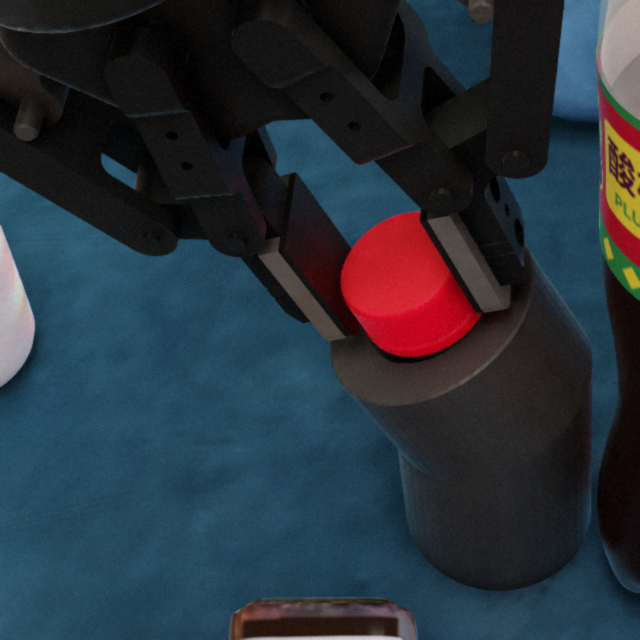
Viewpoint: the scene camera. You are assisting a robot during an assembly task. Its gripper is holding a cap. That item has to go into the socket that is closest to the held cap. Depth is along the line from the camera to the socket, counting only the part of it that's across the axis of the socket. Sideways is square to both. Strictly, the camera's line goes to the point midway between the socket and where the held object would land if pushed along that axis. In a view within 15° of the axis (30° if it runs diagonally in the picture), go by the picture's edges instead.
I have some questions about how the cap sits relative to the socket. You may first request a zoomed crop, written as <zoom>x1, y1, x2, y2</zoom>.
<zoom>330, 190, 560, 420</zoom>
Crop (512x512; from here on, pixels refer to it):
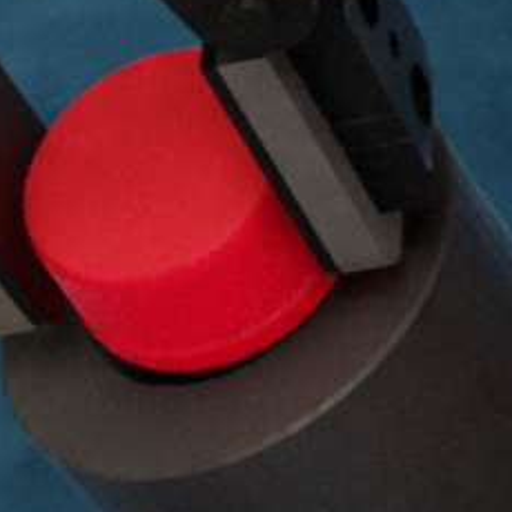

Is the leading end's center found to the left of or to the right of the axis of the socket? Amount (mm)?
0.7 mm right

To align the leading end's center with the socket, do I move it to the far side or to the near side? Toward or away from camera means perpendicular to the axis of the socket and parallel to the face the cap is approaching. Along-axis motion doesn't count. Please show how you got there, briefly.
Leading end at x=214, y=248, socket at x=219, y=264
Gap along the axis ≈ 3.2 mm
Pushed straight in, it lands at x=229, y=267
Its miss has a component of 8.5 px to the near side
Scale that way ≈ 6.14 px/mm
Offset = 8.5 / 6.14 = 1.4 mm
Answer: far side

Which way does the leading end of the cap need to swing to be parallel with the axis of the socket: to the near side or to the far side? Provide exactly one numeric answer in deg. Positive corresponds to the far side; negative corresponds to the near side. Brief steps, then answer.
If it were straight, the cap would be seen about 50° from end-on
It's seen about 42° from end-on
Its back end leans 50 - 42 = 8° to the near side, so its leading end points to the far side
Answer: -8

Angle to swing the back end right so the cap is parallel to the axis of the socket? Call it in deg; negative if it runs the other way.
-3

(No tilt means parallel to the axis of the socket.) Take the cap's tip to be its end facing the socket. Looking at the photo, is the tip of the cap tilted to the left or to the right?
To the left.

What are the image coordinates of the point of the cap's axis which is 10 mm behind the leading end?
x=179, y=195

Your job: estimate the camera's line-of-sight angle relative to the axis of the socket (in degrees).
50

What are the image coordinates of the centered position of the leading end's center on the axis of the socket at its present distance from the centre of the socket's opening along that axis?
x=204, y=246
